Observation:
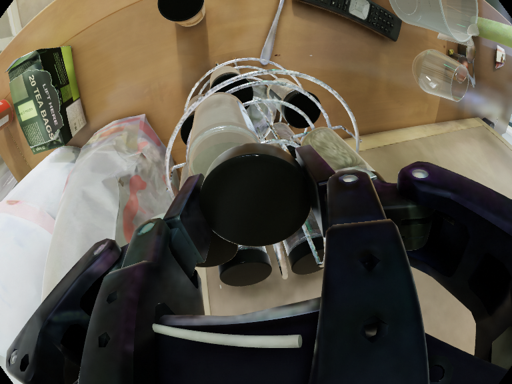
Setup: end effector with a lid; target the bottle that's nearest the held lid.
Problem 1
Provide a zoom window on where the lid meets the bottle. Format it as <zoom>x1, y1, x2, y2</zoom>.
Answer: <zoom>150, 80, 330, 260</zoom>
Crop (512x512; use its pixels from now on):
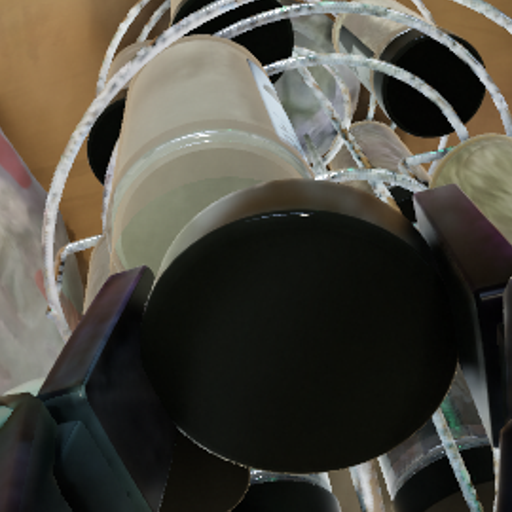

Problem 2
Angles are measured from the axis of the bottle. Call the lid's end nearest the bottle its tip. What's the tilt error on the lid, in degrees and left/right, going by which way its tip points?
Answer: 9° right

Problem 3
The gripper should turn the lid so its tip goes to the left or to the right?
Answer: So the tip goes to the left.

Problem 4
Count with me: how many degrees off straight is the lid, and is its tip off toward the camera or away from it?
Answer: 10 degrees, away from the camera.
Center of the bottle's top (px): (217, 236)
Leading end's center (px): (299, 317)
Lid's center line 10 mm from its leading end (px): (300, 355)
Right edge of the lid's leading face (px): (444, 297)
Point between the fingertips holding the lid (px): (296, 282)
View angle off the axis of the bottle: 33 degrees
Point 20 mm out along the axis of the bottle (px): (227, 301)
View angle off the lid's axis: 32 degrees
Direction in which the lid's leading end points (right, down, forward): [-0.01, -0.54, 0.84]

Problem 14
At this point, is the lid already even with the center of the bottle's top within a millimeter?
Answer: No
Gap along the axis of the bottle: 28.1 mm
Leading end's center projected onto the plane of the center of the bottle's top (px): (271, 223)
